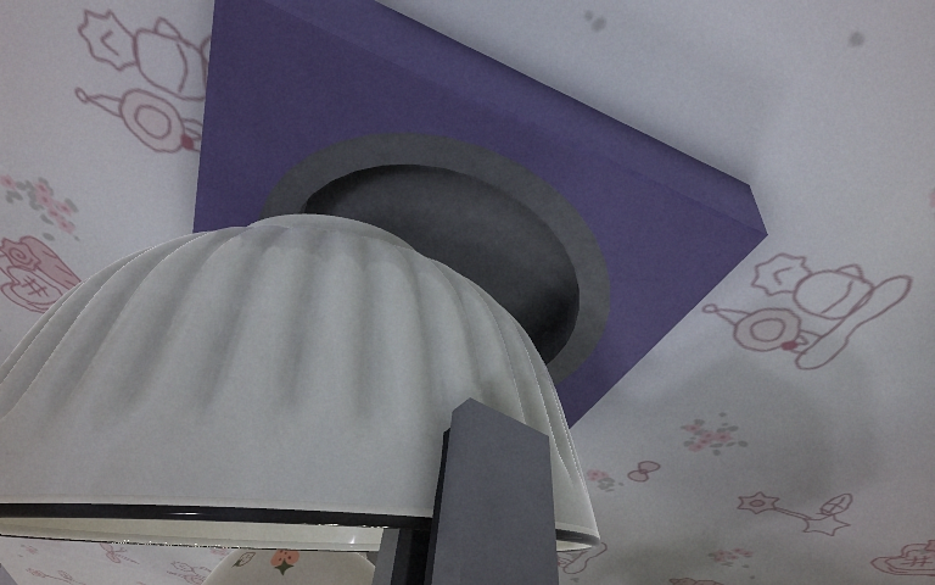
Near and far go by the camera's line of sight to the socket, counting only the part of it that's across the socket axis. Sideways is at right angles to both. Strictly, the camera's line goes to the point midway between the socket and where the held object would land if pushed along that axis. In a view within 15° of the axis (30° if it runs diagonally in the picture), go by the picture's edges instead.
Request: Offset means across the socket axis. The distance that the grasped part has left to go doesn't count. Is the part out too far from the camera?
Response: No
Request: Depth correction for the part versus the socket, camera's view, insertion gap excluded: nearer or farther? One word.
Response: farther
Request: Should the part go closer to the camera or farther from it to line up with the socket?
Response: Farther
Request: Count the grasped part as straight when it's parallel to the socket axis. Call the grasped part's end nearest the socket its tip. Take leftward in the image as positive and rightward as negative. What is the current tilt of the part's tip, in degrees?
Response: 15°
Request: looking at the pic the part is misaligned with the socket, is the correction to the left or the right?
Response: to the right
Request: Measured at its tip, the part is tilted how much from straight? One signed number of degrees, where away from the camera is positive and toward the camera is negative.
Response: -18°
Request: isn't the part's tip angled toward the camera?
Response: yes
